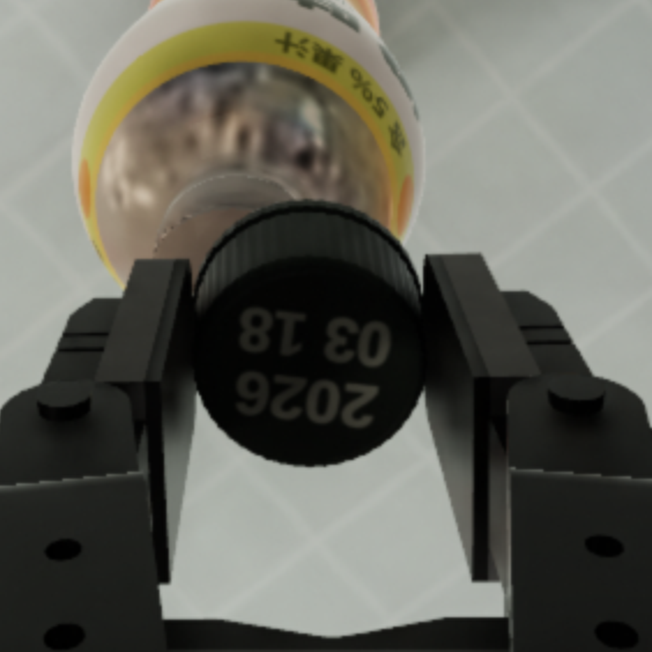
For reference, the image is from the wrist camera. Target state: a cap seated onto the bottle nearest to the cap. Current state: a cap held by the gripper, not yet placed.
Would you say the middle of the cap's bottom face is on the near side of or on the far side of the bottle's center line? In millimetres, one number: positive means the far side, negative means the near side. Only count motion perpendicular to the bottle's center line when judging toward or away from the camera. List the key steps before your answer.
Leading end at (307, 304), bottle at (233, 291)
Gap along the axis ≈ 11.0 mm
Pushed straight on, it lands at (305, 272)
Its miss has a component of 21.4 px to the near side
Scale that way ≈ 6.58 px/mm
Offset = 21.4 / 6.58 = 3.3 mm
Answer: -3.3
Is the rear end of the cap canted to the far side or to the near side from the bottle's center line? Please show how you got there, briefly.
If it were straight, the cap would be seen about 24° from end-on
It's seen about 27° from end-on
Its rear end leans 27 - 24 = 3° to the far side, so its leading end points to the near side
Answer: Far side
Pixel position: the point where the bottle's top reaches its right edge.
(321, 294)
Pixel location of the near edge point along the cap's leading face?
(311, 197)
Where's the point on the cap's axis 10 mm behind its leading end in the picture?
(308, 341)
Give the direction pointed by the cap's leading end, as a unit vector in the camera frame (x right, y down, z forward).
[0.04, -0.27, 0.96]
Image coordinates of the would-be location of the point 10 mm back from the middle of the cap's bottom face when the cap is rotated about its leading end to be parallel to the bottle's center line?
(308, 336)
